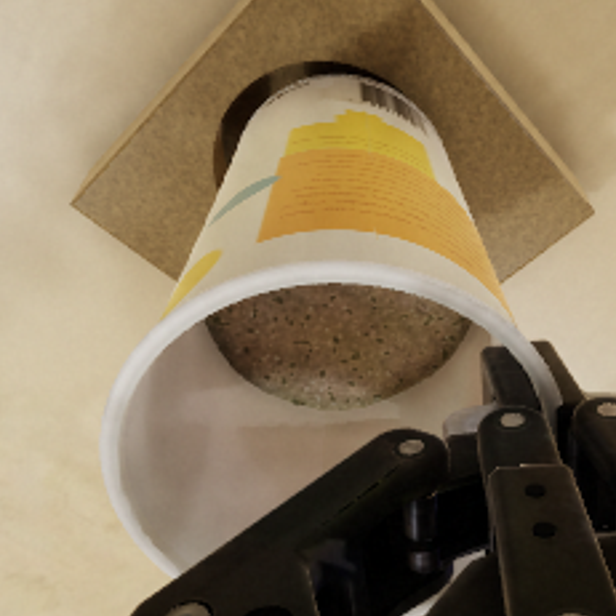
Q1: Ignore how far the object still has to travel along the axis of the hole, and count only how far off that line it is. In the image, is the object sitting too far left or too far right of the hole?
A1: Right

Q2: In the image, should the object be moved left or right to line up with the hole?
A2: Left

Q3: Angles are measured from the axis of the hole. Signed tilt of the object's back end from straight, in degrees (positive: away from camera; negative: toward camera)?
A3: -8°
